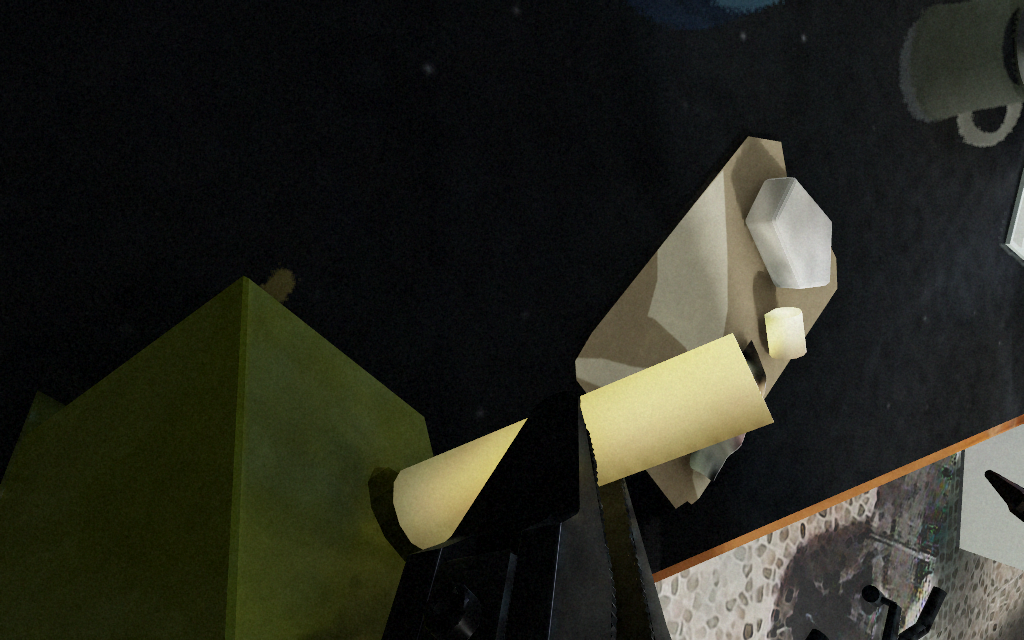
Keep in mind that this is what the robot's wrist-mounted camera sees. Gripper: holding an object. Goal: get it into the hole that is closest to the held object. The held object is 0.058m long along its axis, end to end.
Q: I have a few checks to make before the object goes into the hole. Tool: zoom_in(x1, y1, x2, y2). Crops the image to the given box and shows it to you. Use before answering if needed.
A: zoom_in(280, 250, 670, 640)
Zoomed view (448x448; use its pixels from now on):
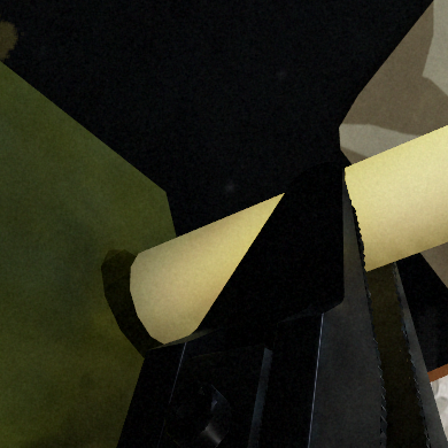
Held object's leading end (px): (158, 297)
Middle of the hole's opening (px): (143, 306)
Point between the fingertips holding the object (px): (343, 188)
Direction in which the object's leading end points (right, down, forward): [-0.87, 0.41, 0.29]
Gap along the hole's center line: 2.8 mm
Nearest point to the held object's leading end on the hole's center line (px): (159, 296)
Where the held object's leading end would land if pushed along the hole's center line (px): (142, 306)
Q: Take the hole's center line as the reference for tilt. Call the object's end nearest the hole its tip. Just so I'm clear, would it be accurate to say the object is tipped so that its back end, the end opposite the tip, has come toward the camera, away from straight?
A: Yes
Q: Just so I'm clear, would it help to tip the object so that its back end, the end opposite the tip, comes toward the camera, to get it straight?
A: No
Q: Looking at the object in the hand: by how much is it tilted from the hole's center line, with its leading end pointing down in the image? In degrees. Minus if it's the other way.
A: -9
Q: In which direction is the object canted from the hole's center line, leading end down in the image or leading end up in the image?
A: Up
